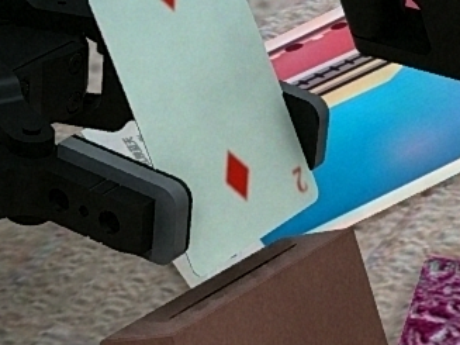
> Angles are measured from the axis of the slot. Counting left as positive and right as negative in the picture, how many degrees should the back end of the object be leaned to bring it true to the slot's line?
-3.9°
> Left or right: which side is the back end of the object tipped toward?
Left
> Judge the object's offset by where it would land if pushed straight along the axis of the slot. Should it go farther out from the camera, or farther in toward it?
Farther out from the camera, 11 mm.
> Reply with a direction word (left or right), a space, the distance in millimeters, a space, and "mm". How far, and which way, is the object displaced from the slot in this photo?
right 10 mm
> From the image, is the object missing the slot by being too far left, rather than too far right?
No
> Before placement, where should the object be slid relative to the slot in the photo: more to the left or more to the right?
It should be slid more to the left.
